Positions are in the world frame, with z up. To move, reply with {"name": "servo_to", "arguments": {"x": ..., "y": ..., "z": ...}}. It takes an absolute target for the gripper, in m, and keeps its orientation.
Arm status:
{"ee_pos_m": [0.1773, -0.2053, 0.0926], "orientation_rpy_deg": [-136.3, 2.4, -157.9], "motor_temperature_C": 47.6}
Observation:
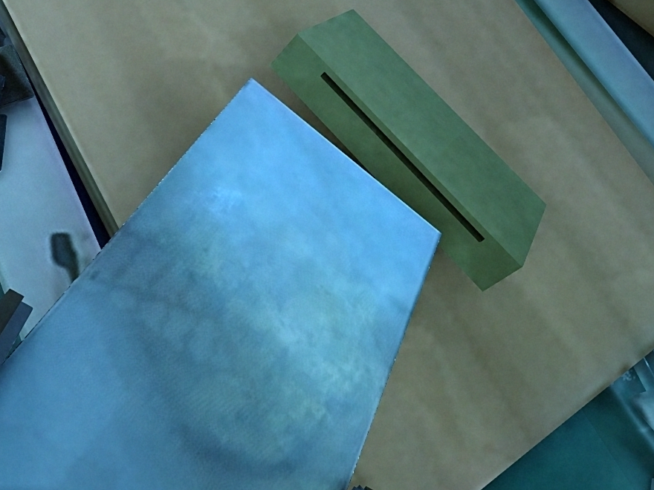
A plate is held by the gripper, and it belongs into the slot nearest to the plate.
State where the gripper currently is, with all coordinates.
[0.1773, -0.2053, 0.0926]
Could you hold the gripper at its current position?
{"name": "servo_to", "arguments": {"x": 0.1773, "y": -0.2053, "z": 0.0926}}
